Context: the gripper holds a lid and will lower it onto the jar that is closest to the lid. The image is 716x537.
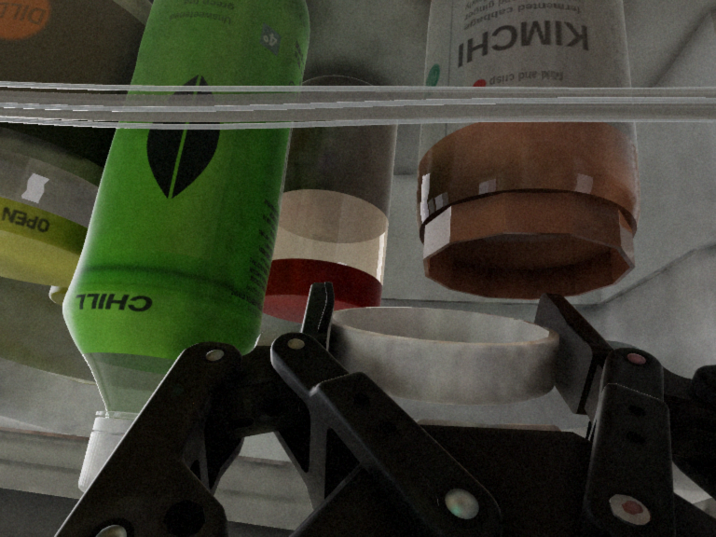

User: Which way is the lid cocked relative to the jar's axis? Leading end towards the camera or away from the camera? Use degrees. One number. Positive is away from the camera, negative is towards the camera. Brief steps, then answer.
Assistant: If it were straight, the lid would be seen about 76° from end-on
It's seen about 98° from end-on
Its back end leans 98 - 76 = 22° away from the camera, so its leading end points towards the camera
Answer: -22
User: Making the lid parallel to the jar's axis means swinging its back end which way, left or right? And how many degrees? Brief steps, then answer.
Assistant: Leading end at [437, 321]
10 mm back along its center line: [435, 351]
If it were straight, that would be at [435, 351]
The difference has a component of 1.3 px left
At about 3.11 px/mm, that's 1.3 / 3.11 = 0.4 mm
Its back end leans asin(0.4 / 10) = 2° that way, so its leading end points right
Answer: 2° right
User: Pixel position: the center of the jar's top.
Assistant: [520, 272]
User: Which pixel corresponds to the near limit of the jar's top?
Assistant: [531, 230]
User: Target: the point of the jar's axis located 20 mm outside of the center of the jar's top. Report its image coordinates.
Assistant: [521, 329]
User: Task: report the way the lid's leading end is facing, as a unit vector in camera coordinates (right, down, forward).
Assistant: [0.05, -1.00, -0.04]
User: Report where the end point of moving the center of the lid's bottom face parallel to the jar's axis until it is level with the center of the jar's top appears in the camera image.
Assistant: [440, 264]
